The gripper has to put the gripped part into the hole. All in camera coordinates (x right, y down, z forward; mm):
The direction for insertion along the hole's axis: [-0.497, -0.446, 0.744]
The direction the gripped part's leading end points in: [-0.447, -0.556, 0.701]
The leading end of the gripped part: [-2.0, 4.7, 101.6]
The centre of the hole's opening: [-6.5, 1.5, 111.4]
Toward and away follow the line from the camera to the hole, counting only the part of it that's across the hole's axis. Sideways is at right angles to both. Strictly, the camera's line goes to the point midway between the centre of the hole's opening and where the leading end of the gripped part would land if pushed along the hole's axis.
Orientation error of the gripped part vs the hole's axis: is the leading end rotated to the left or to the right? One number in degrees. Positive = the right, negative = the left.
+6
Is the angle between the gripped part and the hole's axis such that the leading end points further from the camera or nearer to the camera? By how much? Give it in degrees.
nearer, 4°
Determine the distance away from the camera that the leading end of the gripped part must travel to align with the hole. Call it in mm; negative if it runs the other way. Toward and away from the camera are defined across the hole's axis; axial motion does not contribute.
+2.6
